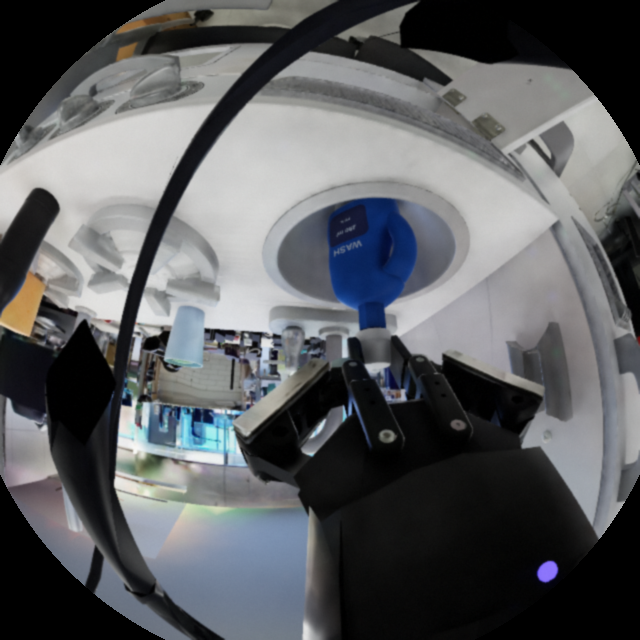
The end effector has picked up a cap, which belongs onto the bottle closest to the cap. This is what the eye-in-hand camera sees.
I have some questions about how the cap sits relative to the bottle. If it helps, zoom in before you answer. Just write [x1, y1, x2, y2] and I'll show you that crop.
[330, 300, 430, 400]
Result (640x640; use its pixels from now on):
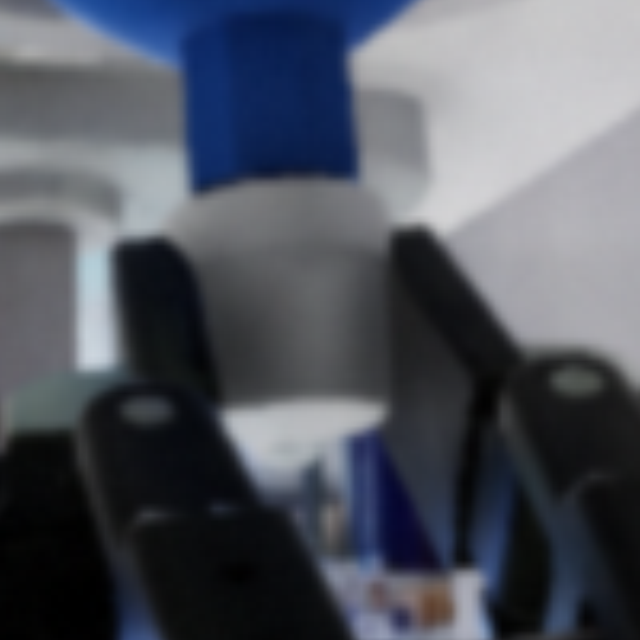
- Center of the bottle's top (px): (275, 197)
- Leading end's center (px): (274, 219)
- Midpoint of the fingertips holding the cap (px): (269, 306)
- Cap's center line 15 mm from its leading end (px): (285, 352)
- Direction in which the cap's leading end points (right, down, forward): [-0.01, -0.92, 0.40]

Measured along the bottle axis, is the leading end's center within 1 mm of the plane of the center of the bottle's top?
No
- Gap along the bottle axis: 3.3 mm
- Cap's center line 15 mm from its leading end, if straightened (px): (283, 353)
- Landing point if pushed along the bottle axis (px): (271, 191)

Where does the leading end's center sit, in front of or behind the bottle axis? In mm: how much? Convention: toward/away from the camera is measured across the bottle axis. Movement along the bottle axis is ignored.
Unclear from this view: somewhere between 10.0 mm in front and 0.0 mm. I'd look again from closer, or from another side.

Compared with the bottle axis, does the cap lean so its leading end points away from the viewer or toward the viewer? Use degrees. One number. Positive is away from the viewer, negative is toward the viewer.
+2
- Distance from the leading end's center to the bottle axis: 2.3 mm
